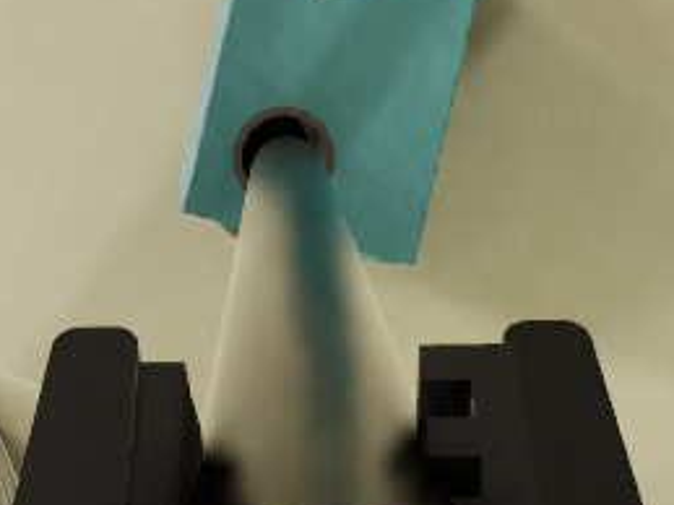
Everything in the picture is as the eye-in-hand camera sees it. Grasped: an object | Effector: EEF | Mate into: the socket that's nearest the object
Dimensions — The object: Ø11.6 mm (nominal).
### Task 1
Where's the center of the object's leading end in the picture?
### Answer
(287, 172)
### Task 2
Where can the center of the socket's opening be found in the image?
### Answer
(283, 157)
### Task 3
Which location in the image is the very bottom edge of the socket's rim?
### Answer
(283, 200)
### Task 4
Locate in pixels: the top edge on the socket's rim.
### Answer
(283, 114)
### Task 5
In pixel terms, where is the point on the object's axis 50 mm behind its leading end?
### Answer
(290, 205)
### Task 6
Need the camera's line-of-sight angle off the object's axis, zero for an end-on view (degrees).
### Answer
5°
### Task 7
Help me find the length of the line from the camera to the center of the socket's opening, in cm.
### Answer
25.2 cm
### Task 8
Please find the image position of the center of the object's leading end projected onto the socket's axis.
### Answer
(285, 158)
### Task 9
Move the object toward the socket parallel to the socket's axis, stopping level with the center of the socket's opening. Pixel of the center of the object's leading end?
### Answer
(286, 171)
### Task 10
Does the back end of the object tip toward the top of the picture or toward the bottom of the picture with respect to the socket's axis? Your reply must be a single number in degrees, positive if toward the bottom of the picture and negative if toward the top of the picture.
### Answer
1
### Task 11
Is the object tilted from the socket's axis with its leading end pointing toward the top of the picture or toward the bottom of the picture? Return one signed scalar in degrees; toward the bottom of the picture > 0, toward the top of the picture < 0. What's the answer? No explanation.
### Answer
-1
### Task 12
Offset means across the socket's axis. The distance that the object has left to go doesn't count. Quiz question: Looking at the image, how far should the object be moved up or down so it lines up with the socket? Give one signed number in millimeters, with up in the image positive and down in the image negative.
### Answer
+2.1 mm
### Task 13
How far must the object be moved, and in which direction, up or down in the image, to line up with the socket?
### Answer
2.1 mm up
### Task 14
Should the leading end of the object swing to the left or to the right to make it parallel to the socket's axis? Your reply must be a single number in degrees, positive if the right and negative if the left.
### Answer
-4
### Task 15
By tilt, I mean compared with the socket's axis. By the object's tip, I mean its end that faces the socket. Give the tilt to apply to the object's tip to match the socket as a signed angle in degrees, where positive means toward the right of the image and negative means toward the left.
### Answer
-4°
